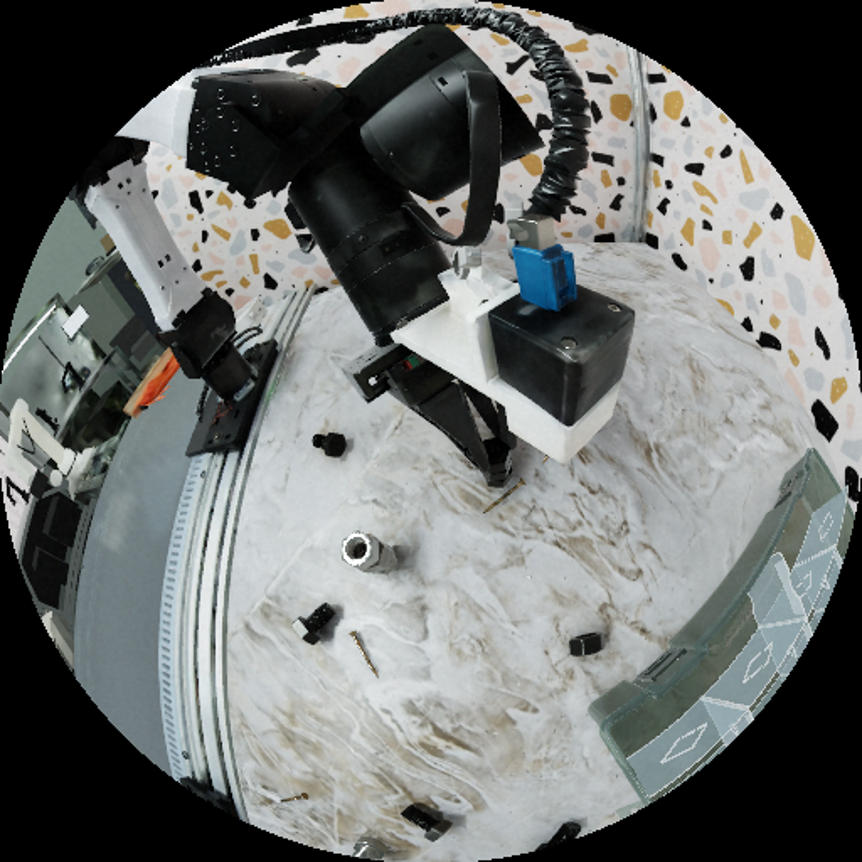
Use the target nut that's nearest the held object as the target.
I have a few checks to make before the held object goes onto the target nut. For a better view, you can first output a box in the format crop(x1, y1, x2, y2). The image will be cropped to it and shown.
crop(400, 390, 570, 560)
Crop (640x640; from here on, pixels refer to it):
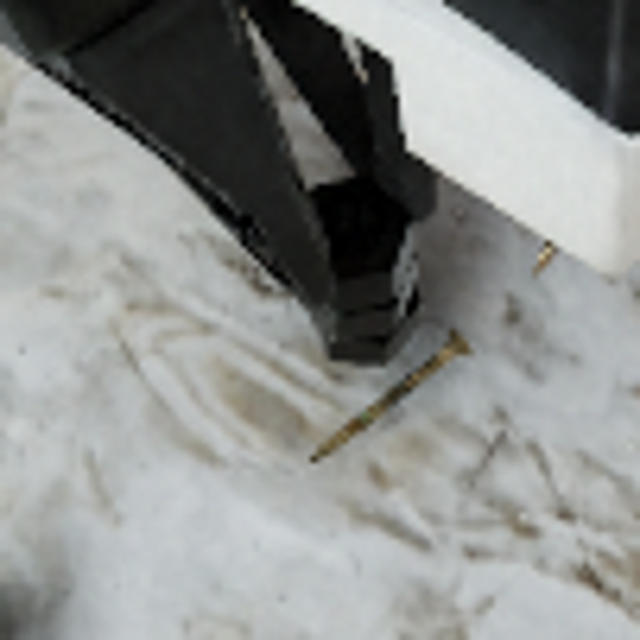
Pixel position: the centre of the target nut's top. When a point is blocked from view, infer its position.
(355, 263)
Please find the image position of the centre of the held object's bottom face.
(352, 260)
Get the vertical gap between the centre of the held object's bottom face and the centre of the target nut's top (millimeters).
2
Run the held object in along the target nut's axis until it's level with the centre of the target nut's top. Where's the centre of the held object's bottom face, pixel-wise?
(353, 266)
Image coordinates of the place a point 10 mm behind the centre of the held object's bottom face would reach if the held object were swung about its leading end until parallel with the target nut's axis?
(350, 233)
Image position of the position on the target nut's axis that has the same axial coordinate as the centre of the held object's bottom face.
(354, 257)
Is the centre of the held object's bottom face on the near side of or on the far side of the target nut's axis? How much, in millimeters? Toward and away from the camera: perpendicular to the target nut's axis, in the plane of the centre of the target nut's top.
1 mm to the near side
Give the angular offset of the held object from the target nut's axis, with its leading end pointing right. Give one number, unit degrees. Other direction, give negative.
2
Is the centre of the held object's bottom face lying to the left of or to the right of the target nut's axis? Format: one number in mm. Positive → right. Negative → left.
0
